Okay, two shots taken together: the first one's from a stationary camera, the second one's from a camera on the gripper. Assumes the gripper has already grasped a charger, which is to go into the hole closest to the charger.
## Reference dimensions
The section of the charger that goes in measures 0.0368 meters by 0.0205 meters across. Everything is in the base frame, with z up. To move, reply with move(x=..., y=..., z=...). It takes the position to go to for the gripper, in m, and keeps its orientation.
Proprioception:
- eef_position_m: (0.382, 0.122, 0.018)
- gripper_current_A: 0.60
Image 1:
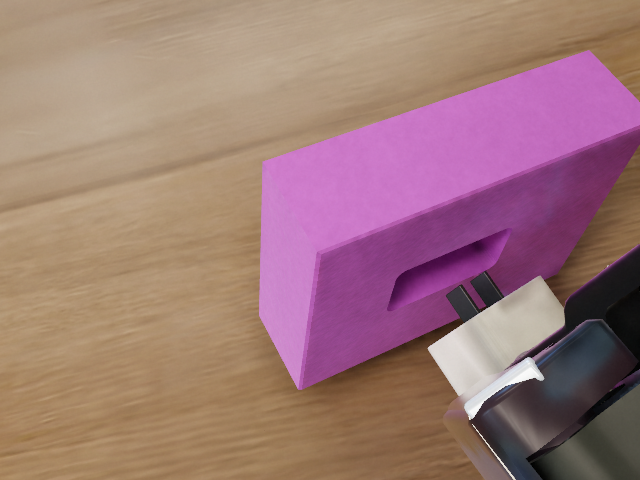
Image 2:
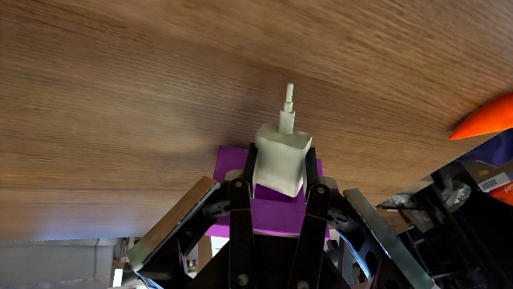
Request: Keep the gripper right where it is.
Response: move(x=0.382, y=0.122, z=0.018)
